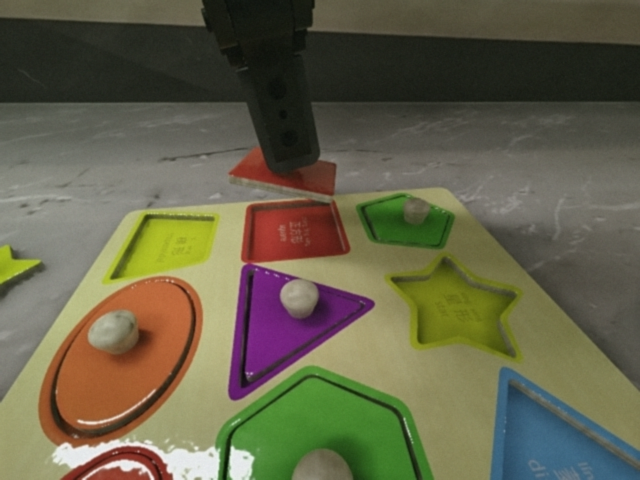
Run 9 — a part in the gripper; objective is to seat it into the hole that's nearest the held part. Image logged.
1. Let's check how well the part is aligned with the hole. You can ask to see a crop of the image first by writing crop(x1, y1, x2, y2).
crop(160, 110, 360, 310)
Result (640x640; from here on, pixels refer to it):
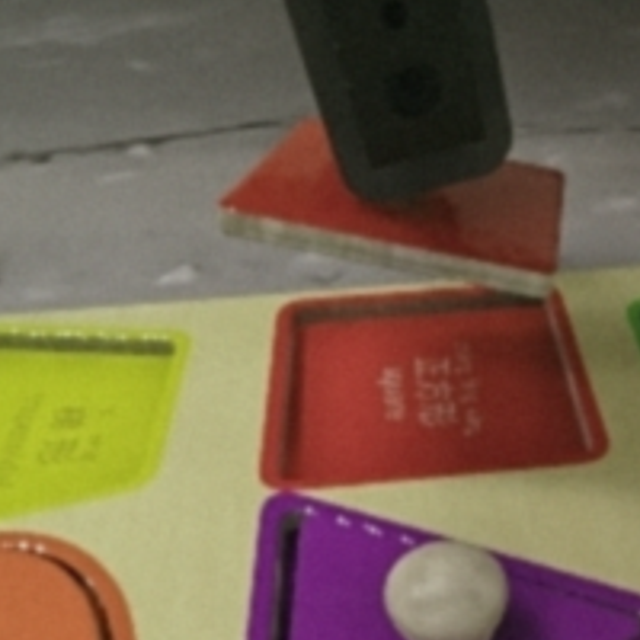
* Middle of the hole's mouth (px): (428, 371)
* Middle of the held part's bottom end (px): (411, 209)
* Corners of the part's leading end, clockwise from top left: (303, 138), (561, 191), (550, 301), (212, 233)
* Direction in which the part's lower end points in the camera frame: [-0.18, 0.83, 0.53]
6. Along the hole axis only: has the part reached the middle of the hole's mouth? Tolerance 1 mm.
No
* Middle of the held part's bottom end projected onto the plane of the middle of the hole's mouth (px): (423, 363)
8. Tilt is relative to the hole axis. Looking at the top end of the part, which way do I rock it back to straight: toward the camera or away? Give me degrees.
Toward the camera, 5.3°
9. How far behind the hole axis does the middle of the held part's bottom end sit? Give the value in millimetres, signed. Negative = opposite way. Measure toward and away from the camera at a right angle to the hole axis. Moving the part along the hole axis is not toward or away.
2.4
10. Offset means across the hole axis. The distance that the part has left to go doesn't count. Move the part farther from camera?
No
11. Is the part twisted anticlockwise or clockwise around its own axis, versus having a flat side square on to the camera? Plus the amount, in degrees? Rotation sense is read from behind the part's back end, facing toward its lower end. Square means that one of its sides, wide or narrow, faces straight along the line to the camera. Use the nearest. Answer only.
Clockwise, 6.9°
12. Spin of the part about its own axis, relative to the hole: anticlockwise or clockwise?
Clockwise
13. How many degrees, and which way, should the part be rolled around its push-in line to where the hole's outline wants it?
12.5° counterclockwise.
